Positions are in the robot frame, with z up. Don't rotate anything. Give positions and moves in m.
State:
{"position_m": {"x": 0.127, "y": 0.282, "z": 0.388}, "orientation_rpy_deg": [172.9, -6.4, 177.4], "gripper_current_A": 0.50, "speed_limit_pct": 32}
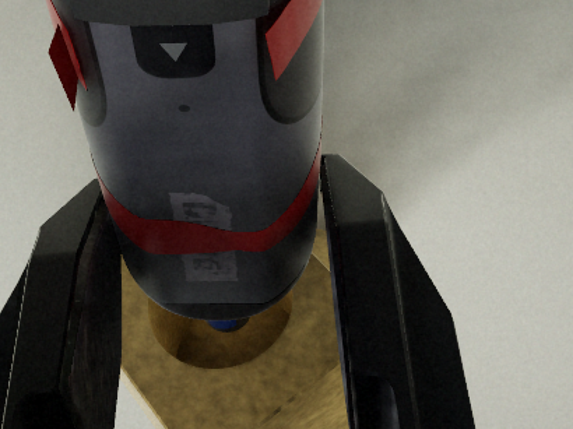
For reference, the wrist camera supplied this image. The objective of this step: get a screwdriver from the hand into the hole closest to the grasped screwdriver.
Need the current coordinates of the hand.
{"x": 0.127, "y": 0.282, "z": 0.388}
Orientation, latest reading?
[172.9, -6.4, 177.4]
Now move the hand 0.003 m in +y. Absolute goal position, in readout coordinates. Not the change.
{"x": 0.127, "y": 0.285, "z": 0.388}
